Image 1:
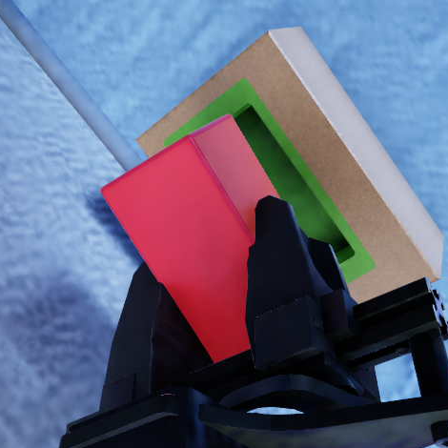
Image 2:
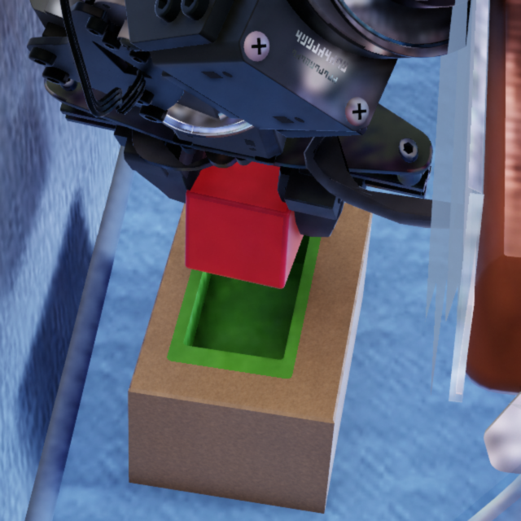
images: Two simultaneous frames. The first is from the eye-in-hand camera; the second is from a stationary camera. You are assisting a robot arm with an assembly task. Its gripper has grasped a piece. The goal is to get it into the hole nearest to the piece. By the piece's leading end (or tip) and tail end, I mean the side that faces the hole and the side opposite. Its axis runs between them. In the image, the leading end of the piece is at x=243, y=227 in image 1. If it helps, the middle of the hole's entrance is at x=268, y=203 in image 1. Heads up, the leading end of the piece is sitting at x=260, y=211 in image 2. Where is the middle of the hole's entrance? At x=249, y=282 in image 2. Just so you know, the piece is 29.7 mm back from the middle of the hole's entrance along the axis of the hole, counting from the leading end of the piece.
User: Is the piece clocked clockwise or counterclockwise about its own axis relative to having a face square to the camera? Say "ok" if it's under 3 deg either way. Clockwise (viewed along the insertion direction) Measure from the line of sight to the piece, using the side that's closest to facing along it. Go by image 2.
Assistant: clockwise
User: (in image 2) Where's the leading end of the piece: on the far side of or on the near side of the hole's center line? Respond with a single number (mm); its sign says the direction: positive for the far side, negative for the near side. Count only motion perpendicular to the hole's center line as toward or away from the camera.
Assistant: +0.2
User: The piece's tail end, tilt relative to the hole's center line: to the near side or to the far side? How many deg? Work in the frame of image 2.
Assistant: 1 deg to the near side
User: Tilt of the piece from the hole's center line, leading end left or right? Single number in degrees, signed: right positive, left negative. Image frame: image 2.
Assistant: 0
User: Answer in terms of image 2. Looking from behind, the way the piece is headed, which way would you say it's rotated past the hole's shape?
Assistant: Clockwise.
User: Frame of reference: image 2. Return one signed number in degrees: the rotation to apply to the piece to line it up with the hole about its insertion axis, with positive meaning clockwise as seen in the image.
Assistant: -6
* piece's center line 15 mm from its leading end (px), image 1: x=226, y=246
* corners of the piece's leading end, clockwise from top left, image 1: x=149, y=161, x=230, y=111, x=338, y=294, x=254, y=329
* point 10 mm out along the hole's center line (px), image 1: x=259, y=211
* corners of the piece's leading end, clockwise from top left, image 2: x=240, y=138, x=333, y=157, x=283, y=291, x=183, y=269
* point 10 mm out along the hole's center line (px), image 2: x=251, y=259
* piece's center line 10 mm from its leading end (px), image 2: x=262, y=186
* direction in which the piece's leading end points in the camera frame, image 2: [-0.04, 0.71, 0.71]
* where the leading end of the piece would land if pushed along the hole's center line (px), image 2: x=256, y=282
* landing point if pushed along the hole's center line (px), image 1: x=271, y=199
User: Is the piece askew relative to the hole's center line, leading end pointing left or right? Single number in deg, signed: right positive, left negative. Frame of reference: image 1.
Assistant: -1
